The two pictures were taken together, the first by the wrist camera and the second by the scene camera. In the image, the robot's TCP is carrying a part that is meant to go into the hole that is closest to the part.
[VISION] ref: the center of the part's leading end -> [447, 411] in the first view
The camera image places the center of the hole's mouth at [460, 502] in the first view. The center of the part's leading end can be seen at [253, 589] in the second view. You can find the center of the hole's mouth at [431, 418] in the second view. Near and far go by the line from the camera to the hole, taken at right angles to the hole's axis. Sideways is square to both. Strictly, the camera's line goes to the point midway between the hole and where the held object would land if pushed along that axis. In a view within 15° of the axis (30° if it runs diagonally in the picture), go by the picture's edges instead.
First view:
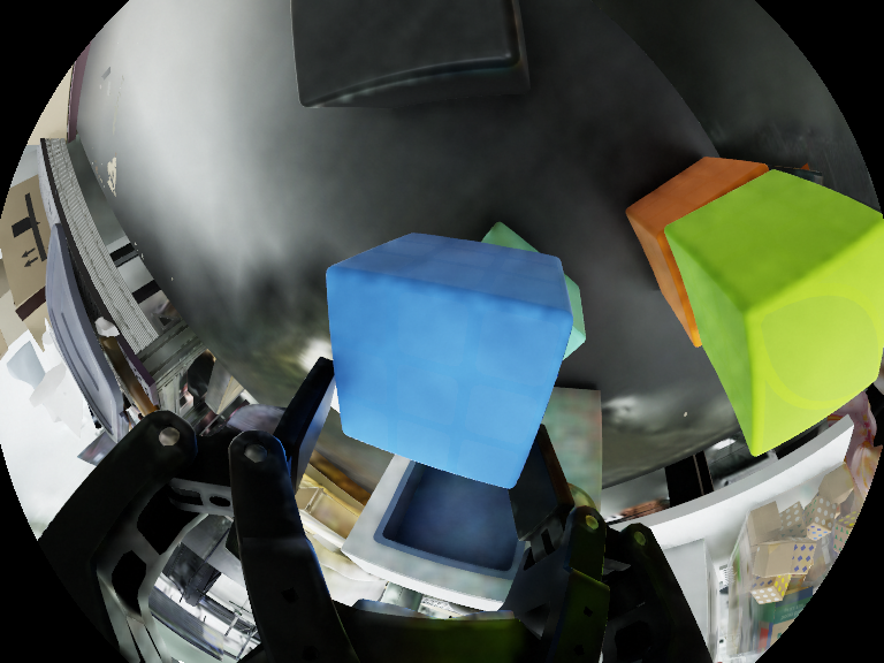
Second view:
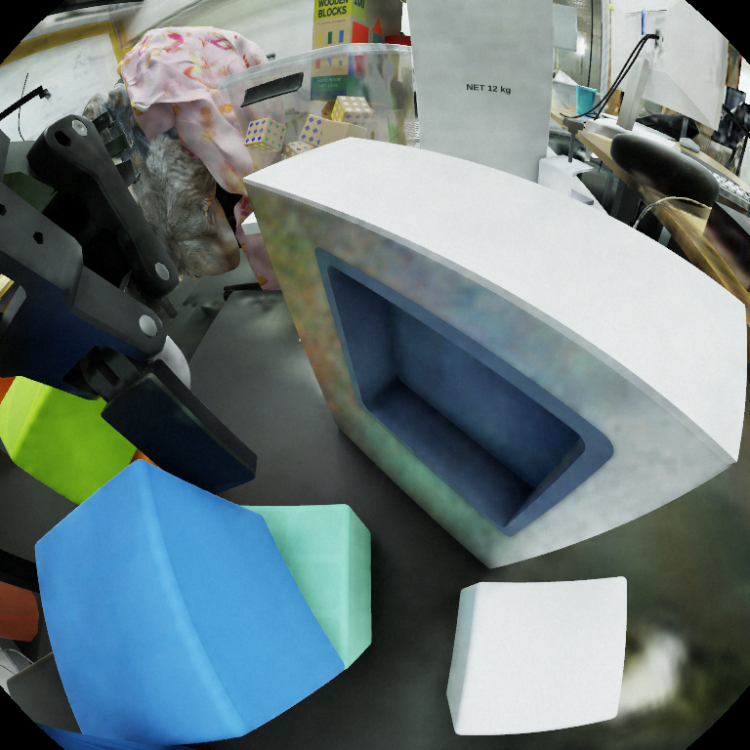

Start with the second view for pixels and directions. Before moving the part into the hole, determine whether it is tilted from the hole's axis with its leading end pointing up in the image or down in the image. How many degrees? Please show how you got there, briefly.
Leading end at [253, 589]
50 mm back along its center line: [135, 641]
If it were straight, that would be at [133, 670]
The difference has a component of 24.6 px up in the image
At about 3.52 px/mm, that's 24.6 / 3.52 = 7.0 mm
Its back end leans asin(7.0 / 50) = 8° that way, so its leading end points down in the image
Answer: 8° down
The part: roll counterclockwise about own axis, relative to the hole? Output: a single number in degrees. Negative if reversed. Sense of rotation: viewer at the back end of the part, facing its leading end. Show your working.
Across its leading end, its midline runs from [213, 489] to [314, 696]
Matched to the hole, that would run from [212, 488] to [314, 695]
So it's rolled about 1° counterclockwise
Answer: 1
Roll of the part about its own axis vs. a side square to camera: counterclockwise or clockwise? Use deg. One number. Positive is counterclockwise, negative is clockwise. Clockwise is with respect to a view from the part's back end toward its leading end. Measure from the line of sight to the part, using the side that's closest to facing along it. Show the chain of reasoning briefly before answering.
Across its leading end, its midline runs from [213, 489] to [314, 696]
Square to the camera, that would run from [199, 485] to [322, 685]
So it's rolled about 13° counterclockwise
Answer: 13
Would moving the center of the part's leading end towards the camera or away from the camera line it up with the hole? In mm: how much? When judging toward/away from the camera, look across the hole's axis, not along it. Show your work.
The second view: leading end at [253, 589], hole at [431, 418]
The first view: leading end at [447, 411], hole at [460, 502]
Let g be the gap along the axis, d the offset away from the second view's camera, and s the offset downward in the second view
s ≈ 3.5 mm
In the second view it looks 57.6 mm out along the axis: 0.93 g + 0.38 d - 0.01 s = 57.6
In the first view it looks 2.3 mm across the axis (right is positive): 0.71 d - 0.7 s = 2.3
Solving: g = 59.2 mm, d = 6.7 mm
Answer: 6.7 mm towards
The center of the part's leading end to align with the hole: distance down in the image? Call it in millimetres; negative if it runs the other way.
-3.5
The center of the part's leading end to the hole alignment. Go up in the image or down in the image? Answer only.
Up
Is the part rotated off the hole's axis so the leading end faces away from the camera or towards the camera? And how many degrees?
10° towards
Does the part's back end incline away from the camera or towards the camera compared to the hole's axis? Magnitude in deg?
10° away
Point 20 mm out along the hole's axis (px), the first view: [456, 482]
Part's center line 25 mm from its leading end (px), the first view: [453, 354]
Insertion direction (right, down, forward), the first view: [0.14, 0.85, 0.51]
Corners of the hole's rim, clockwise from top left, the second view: [325, 262], [598, 449], [501, 528], [361, 403]
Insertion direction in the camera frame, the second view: [0.73, -0.59, 0.34]
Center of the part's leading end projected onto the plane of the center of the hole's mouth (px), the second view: [433, 434]
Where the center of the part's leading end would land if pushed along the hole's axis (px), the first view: [462, 490]
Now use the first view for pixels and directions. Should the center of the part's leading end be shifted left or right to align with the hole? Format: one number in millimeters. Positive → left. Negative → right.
2.2
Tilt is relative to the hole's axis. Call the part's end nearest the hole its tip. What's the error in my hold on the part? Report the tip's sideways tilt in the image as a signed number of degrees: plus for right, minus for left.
-13°
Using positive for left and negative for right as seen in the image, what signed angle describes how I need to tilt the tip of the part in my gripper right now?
-13°
